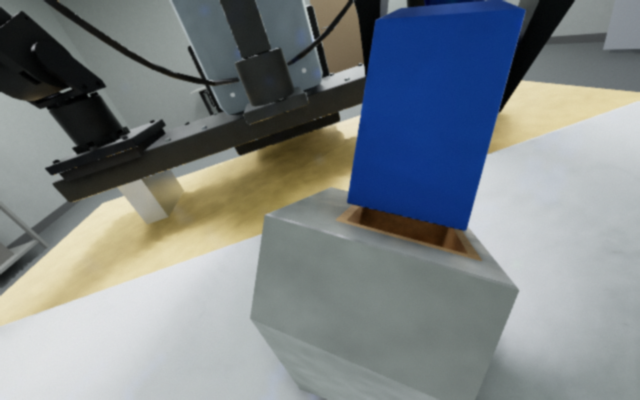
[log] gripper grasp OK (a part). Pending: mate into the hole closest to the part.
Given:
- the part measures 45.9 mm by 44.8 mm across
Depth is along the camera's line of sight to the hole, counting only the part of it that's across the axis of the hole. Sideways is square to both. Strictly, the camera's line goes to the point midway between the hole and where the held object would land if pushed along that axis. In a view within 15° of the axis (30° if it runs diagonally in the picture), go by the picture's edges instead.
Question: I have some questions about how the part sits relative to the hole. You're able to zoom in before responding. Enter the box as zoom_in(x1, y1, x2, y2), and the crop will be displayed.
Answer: zoom_in(270, 0, 620, 350)
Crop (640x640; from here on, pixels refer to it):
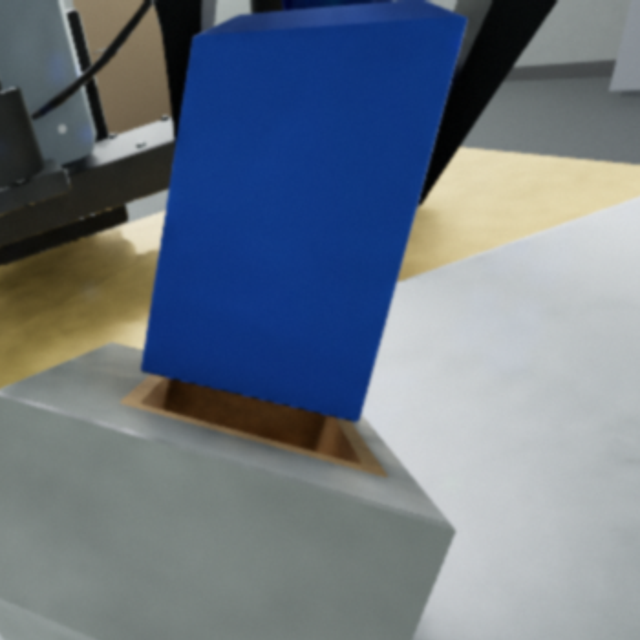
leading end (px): (254,377)
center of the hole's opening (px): (246,406)
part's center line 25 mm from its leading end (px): (275,278)
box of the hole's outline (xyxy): [139, 369, 363, 465]
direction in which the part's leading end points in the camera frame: [-0.13, 0.97, 0.22]
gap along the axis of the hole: 7.9 mm
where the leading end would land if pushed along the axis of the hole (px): (246,406)

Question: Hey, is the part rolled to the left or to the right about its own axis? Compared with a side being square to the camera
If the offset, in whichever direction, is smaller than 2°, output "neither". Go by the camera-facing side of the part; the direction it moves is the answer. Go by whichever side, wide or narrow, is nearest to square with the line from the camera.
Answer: left

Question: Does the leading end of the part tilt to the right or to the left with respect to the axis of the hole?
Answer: right

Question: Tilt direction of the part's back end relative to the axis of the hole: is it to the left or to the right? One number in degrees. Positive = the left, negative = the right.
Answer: 3

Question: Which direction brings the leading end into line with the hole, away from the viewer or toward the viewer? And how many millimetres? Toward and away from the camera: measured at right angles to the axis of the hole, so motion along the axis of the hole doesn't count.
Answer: 0.1 mm away

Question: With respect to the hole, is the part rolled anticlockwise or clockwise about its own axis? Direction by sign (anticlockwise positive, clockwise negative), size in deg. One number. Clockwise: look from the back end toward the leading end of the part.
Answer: -8

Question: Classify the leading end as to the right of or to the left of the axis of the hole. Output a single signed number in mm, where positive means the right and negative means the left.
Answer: 0.1

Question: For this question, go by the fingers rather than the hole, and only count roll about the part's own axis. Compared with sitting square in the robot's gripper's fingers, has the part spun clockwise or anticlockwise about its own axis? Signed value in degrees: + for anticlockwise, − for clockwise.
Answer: -9
